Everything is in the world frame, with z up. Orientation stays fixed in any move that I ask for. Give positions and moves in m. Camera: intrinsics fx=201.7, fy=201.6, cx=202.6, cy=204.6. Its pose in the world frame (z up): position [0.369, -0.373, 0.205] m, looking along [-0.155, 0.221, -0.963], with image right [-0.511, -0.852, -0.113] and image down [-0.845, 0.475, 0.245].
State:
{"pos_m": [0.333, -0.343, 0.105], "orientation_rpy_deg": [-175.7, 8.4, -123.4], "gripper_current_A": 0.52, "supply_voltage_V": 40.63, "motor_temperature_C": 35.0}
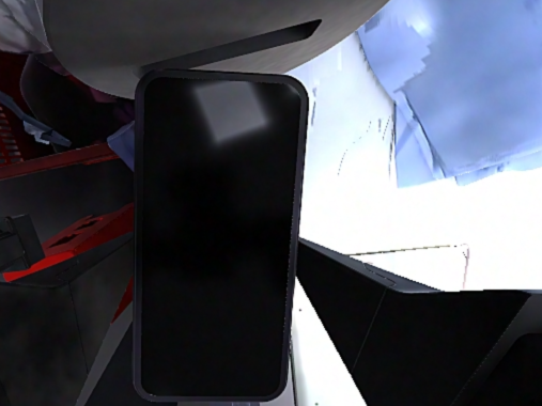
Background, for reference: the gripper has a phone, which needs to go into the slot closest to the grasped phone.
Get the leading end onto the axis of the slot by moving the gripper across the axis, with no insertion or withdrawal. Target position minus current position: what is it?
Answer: [0.000, 0.000, 0.001]
